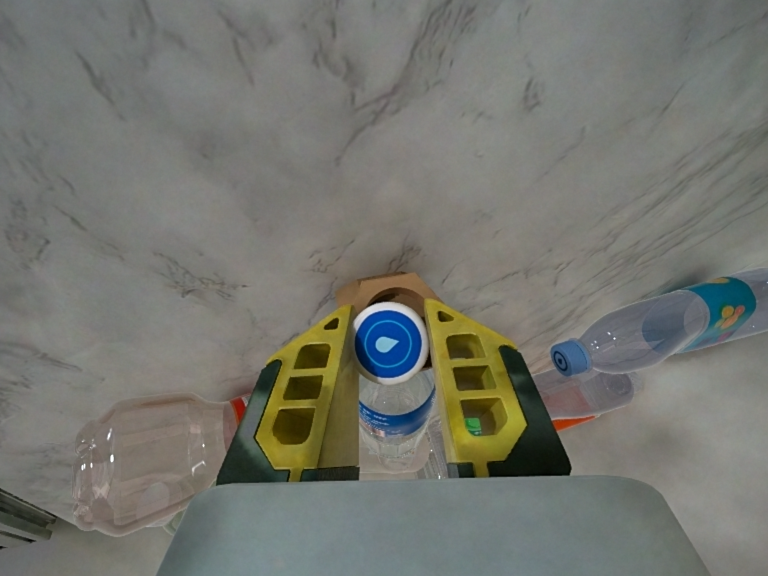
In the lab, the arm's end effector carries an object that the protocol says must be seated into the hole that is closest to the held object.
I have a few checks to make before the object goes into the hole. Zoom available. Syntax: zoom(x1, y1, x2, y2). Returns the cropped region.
zoom(310, 230, 500, 420)
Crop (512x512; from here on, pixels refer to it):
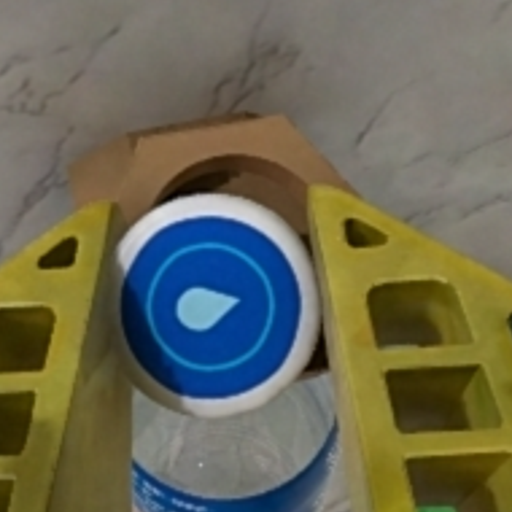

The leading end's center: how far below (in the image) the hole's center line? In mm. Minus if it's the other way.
10.3

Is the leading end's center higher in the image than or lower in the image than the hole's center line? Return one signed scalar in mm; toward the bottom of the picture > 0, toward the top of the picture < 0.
10.3

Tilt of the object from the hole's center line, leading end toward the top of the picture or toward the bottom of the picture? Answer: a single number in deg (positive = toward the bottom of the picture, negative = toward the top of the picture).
-15

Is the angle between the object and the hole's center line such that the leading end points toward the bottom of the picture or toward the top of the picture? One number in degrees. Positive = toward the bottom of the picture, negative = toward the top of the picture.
-15

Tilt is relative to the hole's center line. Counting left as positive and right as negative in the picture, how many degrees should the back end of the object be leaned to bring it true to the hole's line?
-8°

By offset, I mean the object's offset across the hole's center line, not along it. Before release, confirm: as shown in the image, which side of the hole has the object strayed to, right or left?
Left

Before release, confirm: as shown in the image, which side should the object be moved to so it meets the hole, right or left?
Right
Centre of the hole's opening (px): (239, 246)
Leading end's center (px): (215, 296)
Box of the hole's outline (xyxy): [142, 154, 335, 344]
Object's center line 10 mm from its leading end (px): (211, 302)
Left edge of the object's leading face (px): (114, 293)
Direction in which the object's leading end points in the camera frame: [0.07, 0.07, 0.99]
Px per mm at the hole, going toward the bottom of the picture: 5.9

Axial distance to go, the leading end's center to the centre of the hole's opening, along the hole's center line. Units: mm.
Can't tell exactly from nearly end-on: roughly 0 to 14 mm. A look from the side would settle it.
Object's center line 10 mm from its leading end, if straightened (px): (222, 284)
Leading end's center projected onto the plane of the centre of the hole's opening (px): (209, 307)
